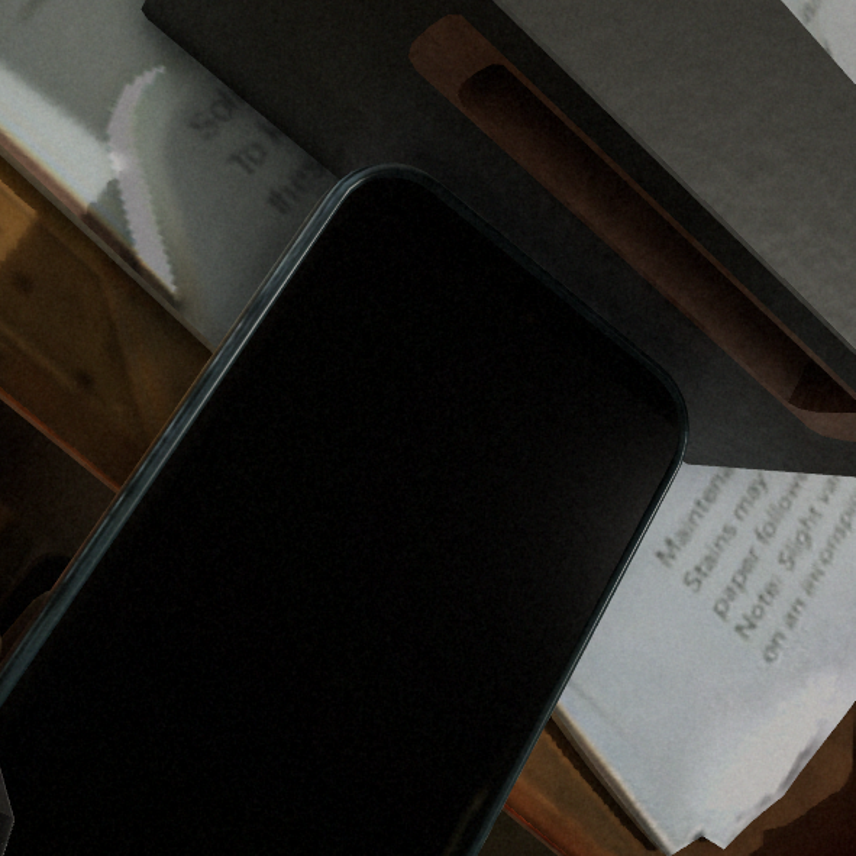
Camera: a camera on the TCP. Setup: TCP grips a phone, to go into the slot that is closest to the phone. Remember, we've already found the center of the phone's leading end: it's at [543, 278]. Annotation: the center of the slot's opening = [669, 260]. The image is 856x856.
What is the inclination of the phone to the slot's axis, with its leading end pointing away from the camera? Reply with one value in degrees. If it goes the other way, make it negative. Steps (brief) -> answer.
If it were straight, the phone would be seen about 65° from end-on
It's seen about 66° from end-on
Its back end leans 66 - 65 = 1° further from the camera, so its leading end points nearer to the camera
Answer: -1
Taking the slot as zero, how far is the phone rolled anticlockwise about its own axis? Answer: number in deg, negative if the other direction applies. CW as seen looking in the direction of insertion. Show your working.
Across its leading end, its midline runs from [402, 162] to [670, 382]
Matched to the slot, that would run from [406, 160] to [664, 382]
So it's rolled about 3° anticlockwise
Answer: +3
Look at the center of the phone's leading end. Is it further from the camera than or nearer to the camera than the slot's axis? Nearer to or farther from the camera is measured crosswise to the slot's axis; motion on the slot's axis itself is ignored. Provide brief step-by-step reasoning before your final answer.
Leading end at [543, 278], slot at [669, 260]
Gap along the axis ≈ 3.2 mm
Pushed straight in, it lands at [551, 264]
Its miss has a component of 58.9 px further from the camera
Scale that way ≈ 2.79 px/mm
Offset = 58.9 / 2.79 = 21.1 mm
Answer: further
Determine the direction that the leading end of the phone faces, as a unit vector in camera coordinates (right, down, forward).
[0.51, -0.82, 0.24]
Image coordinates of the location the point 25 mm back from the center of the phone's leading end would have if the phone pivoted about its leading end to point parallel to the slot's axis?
[474, 394]
